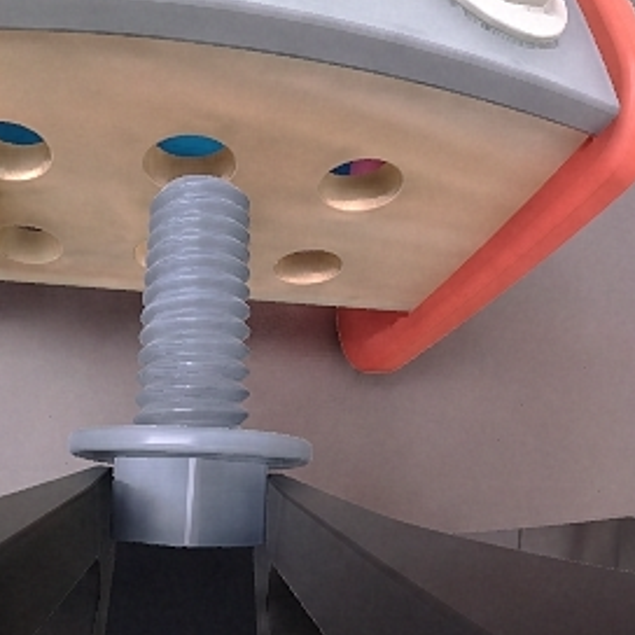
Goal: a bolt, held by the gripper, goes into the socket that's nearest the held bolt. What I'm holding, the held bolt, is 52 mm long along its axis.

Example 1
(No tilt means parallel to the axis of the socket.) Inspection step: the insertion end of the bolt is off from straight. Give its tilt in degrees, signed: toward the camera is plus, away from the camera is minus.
5°
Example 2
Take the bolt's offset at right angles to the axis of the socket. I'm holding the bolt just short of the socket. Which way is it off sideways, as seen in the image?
Right.
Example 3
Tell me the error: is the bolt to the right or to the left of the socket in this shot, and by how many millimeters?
To the right, 2.4 millimeters
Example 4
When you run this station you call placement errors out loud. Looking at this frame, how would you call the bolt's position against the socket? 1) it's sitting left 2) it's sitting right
2
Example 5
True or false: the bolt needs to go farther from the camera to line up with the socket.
True
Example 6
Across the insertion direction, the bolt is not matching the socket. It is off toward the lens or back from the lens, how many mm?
Toward the lens, 9.1 mm.
